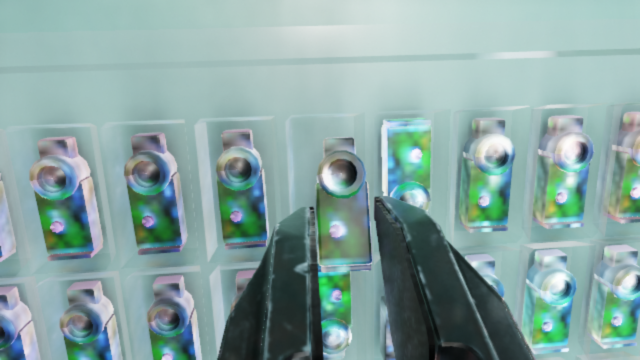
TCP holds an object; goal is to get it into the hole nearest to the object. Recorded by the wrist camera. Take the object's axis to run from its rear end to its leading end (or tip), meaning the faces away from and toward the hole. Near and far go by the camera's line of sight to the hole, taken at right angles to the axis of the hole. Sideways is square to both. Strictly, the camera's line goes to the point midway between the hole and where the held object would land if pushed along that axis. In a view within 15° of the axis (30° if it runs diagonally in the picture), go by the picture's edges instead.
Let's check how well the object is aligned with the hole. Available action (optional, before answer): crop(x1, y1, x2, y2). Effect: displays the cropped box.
crop(190, 20, 490, 320)
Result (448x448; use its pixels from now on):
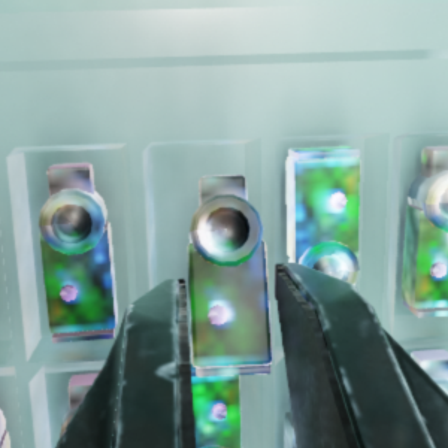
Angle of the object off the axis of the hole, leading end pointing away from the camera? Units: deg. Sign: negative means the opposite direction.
22
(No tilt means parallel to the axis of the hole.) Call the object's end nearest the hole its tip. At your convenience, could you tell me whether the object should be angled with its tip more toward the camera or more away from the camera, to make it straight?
Toward
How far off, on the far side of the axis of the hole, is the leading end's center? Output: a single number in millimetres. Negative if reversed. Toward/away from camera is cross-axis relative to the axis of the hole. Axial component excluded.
3
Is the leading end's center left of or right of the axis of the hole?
right
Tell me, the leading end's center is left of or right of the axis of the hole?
right
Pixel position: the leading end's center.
x=225, y=275
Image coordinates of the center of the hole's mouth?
x=205, y=249
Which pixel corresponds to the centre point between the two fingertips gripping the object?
x=227, y=278
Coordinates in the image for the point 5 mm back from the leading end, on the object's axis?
x=227, y=272
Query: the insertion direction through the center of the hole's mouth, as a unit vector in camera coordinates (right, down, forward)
[-0.09, -0.23, 0.97]
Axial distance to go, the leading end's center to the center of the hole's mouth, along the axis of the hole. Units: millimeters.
10 mm
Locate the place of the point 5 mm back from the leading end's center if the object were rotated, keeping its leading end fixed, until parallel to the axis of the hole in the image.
x=229, y=283
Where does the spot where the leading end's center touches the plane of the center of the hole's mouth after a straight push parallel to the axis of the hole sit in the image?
x=218, y=259
